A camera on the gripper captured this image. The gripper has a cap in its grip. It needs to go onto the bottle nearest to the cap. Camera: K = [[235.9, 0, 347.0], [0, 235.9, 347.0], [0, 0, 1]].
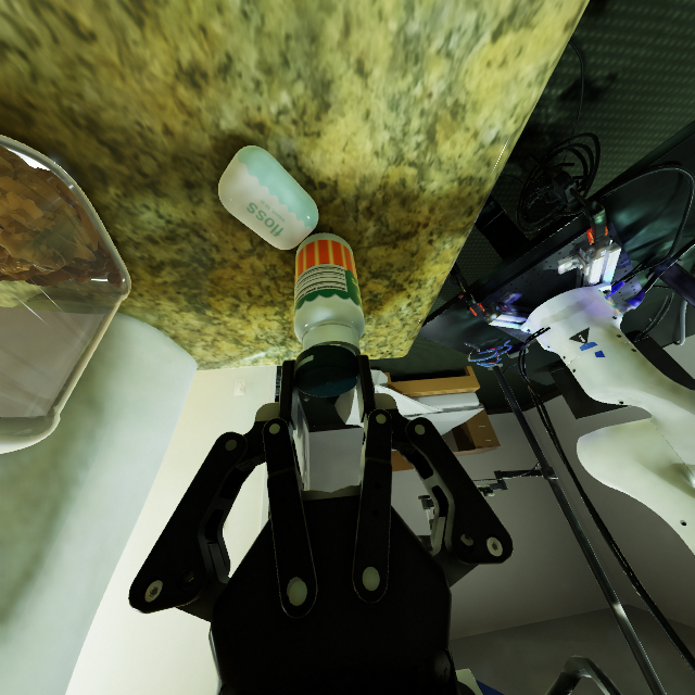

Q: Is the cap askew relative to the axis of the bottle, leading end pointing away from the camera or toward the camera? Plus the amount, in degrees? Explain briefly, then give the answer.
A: Leading end at (326, 363)
10 mm back along its center line: (326, 376)
If it were straight, that would be at (327, 377)
The difference has a component of 0.7 px toward the camera
At about 0.69 px/mm, that's 0.7 / 0.69 = 1.0 mm
Its tail end leans asin(1.0 / 10) = 6° that way, so its leading end points away from the camera
Answer: 6 deg away
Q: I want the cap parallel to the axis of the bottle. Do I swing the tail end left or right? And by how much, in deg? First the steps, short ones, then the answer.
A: Leading end at (326, 363)
10 mm back along its center line: (326, 376)
If it were straight, that would be at (327, 377)
The difference has a component of 0.3 px left
At about 1.58 px/mm, that's 0.3 / 1.58 = 0.2 mm
Its tail end leans asin(0.2 / 10) = 1° that way, so its leading end points right
Answer: 1 deg right
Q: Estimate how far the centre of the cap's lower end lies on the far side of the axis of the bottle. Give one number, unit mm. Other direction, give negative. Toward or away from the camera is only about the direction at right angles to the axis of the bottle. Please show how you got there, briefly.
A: Leading end at (326, 363), bottle at (332, 357)
Gap along the axis ≈ 3.2 mm
Pushed straight on, it lands at (326, 359)
Its miss has a component of 1.6 px away from the camera
Scale that way ≈ 0.76 px/mm
Offset = 1.6 / 0.76 = 2.1 mm
Answer: 2.1
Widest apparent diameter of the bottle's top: 58 px
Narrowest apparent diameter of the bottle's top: 29 px
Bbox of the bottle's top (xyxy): [302, 341, 360, 371]
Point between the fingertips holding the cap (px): (326, 363)
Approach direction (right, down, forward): [-0.11, -0.84, 0.54]
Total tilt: 6 deg
